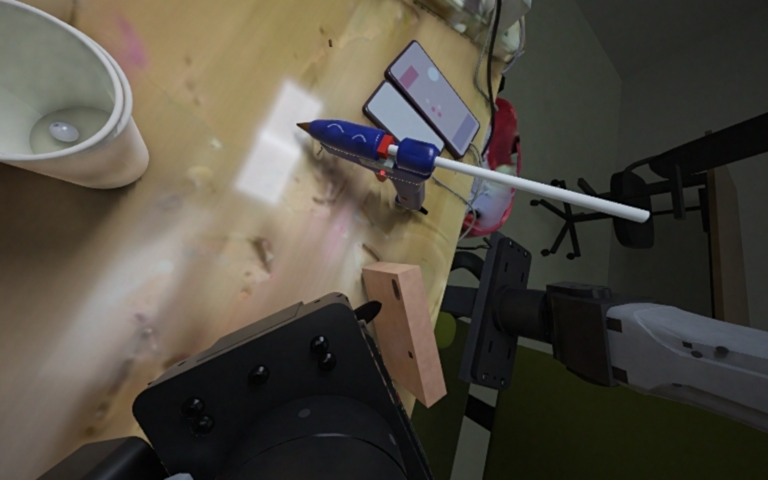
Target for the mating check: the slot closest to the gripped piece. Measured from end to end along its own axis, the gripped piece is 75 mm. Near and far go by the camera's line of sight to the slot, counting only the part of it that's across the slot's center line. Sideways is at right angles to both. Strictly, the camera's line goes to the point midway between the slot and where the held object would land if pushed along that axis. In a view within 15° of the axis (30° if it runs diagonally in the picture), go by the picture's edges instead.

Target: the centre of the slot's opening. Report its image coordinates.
(395, 289)
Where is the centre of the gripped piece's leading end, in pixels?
(380, 303)
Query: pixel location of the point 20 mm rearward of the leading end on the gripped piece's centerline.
(360, 316)
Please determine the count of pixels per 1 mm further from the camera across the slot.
0.6
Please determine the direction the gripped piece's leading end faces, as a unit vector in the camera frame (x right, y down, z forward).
[0.76, -0.37, 0.53]
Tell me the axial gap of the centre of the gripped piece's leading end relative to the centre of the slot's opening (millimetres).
13 mm
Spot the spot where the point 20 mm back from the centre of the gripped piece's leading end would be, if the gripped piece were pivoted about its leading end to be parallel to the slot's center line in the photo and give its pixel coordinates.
(359, 312)
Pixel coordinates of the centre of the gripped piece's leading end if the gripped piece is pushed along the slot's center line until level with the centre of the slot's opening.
(393, 297)
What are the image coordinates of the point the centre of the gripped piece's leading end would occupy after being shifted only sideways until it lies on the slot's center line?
(382, 295)
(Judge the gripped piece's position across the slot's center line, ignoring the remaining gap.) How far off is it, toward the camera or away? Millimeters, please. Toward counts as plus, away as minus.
-9 mm
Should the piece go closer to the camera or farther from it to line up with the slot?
Closer
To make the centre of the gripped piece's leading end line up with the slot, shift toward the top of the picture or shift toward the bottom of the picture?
Up
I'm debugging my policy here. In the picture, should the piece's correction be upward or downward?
Upward
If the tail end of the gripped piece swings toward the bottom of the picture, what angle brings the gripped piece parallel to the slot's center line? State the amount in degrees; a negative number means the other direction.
-9
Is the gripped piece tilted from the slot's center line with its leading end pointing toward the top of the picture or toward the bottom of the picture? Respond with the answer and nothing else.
Up
